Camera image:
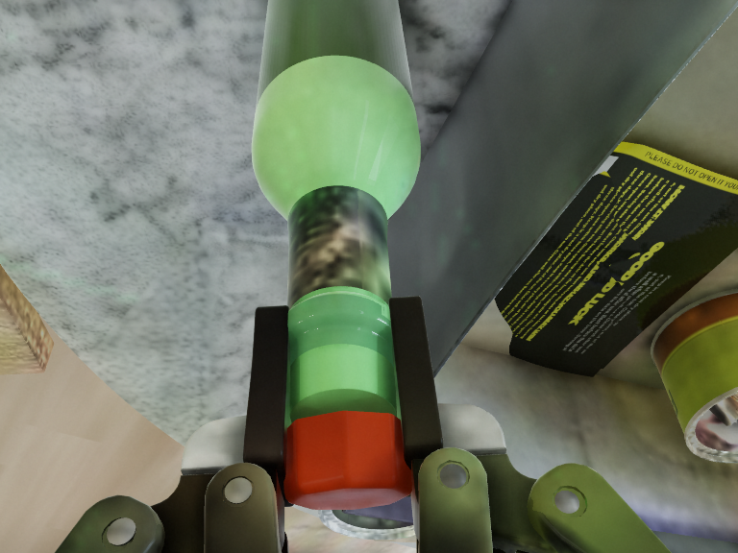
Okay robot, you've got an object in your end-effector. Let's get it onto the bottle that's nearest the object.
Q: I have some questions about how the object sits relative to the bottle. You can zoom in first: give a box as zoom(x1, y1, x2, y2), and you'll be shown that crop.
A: zoom(260, 320, 470, 530)
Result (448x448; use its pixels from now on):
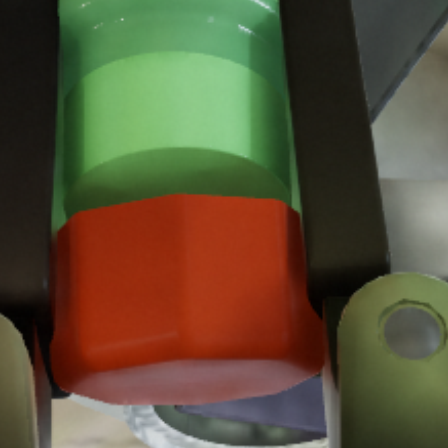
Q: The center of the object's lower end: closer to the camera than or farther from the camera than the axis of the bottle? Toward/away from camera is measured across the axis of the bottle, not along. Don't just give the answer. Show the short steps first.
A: Leading end at [182, 232], bottle at [177, 213]
Gap along the axis ≈ 3.7 mm
Pushed straight on, it lands at [181, 198]
Its miss has a component of 14.1 px closer to the camera
Scale that way ≈ 5.85 px/mm
Offset = 14.1 / 5.85 = 2.4 mm
Final answer: Closer
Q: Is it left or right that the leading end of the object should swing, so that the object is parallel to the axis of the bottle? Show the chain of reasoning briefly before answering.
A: Leading end at [182, 232]
10 mm back along its center line: [188, 343]
If it were straight, that would be at [184, 332]
The difference has a component of 3.2 px right
At about 11.42 px/mm, that's 3.2 / 11.42 = 0.3 mm
Its tail end leans asin(0.3 / 10) = 2° that way, so its leading end points left
Final answer: Right
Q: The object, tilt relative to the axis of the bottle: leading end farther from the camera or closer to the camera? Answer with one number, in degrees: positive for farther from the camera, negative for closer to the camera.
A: -16
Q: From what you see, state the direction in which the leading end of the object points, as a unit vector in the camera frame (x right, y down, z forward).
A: [-0.07, -0.88, 0.47]
